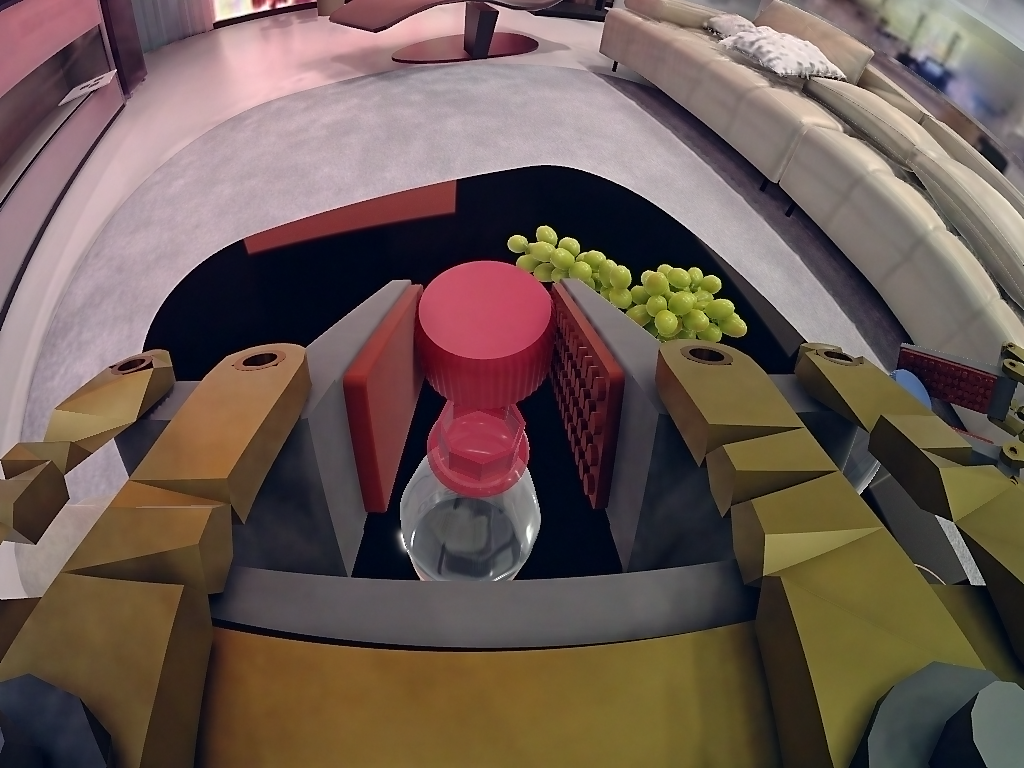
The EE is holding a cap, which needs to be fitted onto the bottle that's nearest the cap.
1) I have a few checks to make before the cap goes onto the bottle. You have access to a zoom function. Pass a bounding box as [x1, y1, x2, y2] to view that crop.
[370, 260, 670, 560]
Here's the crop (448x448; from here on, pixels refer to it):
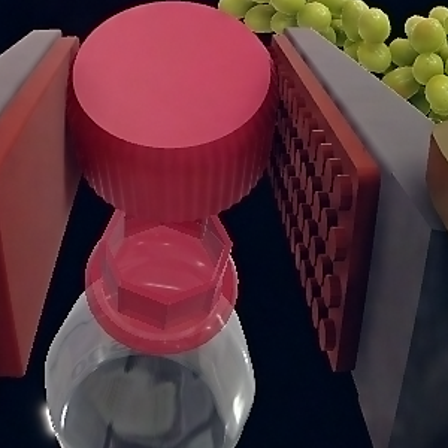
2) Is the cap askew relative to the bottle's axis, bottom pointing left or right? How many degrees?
5° right
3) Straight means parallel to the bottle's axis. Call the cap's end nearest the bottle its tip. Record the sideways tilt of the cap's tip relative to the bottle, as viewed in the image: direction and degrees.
Right, 5°
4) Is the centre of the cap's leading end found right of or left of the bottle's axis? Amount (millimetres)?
1 mm left
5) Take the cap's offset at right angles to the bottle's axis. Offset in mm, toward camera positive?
-3 mm
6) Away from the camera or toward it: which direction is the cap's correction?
Toward the camera.
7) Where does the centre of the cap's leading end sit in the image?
[173, 137]
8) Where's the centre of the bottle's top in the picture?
[166, 243]
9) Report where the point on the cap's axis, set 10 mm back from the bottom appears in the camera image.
[172, 95]
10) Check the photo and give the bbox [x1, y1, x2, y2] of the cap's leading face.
[75, 64, 271, 223]
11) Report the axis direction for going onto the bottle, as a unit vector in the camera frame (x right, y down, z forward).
[-0.12, 0.55, 0.83]
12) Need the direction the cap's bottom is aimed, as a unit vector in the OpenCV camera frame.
[-0.03, 0.54, 0.84]
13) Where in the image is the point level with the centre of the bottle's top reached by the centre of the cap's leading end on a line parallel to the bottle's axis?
[162, 230]
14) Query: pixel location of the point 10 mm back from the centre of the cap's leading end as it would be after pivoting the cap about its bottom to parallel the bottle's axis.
[178, 95]
